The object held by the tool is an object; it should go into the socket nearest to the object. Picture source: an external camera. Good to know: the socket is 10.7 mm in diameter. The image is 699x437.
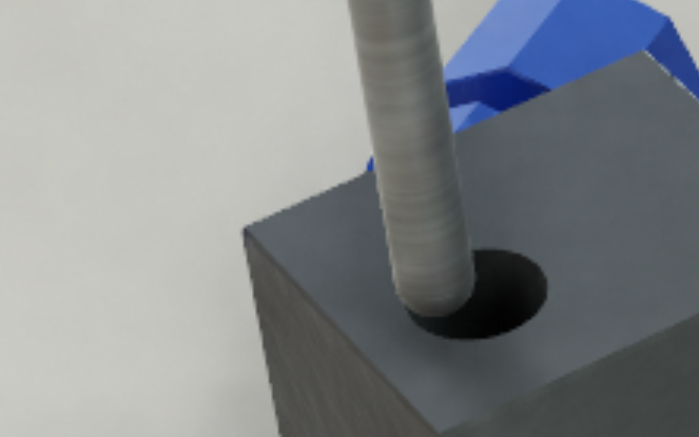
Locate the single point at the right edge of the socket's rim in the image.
[547, 282]
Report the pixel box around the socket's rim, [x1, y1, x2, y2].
[405, 248, 548, 340]
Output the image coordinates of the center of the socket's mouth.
[476, 294]
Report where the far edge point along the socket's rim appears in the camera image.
[469, 249]
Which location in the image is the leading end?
[439, 307]
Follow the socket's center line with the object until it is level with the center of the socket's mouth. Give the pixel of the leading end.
[441, 318]
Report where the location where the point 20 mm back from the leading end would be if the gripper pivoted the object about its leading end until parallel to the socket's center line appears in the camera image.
[405, 93]
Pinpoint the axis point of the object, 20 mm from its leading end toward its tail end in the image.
[404, 92]
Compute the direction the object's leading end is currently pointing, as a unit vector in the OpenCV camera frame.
[0.12, 0.75, 0.65]
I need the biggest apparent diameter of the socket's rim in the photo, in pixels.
144 px
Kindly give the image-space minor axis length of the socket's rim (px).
90 px
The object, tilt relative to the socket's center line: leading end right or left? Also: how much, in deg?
0°
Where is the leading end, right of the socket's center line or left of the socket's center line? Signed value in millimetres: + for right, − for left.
-2.9
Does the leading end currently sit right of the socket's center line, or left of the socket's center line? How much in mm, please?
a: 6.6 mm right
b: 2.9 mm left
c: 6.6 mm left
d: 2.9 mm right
b
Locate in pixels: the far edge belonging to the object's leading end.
[436, 286]
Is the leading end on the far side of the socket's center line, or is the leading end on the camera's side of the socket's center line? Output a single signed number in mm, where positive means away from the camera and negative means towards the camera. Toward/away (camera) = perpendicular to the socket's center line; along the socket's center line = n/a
-2.2
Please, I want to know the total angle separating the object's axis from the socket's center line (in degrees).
0°
